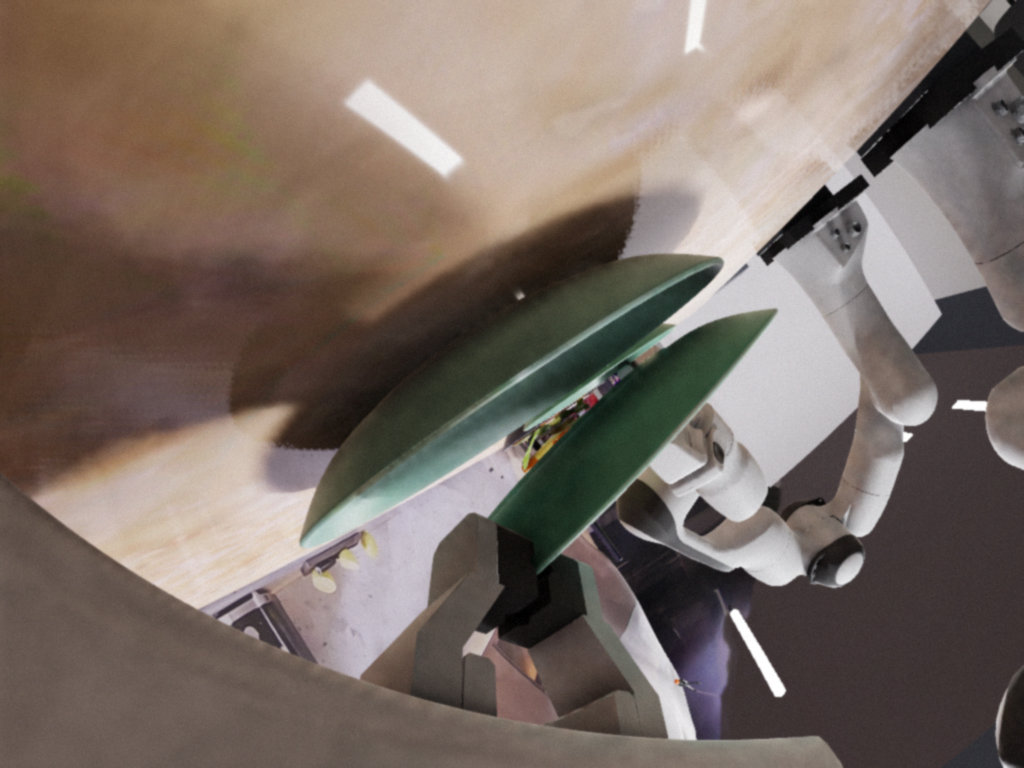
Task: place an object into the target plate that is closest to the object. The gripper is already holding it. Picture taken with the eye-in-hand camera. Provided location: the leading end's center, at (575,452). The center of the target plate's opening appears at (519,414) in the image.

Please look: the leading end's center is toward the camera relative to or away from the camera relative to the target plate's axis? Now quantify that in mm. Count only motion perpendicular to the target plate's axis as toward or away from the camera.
Can't tell exactly from this view: probably between 1.0 mm toward and 22.0 mm away. A closer look or another angle would help.
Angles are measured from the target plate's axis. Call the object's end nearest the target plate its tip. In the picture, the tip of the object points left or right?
left
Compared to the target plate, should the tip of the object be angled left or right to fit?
Right.
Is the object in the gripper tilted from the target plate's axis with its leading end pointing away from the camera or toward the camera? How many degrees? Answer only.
Away, 11°
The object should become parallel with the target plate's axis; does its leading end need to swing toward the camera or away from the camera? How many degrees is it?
Toward, 11°
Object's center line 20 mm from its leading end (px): (612,489)
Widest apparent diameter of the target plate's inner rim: 496 px
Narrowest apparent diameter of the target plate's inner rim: 38 px
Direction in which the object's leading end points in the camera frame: [-0.68, -0.67, 0.31]
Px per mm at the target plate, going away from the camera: 0.2
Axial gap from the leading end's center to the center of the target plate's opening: 23.7 mm
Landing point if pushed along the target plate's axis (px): (541,402)
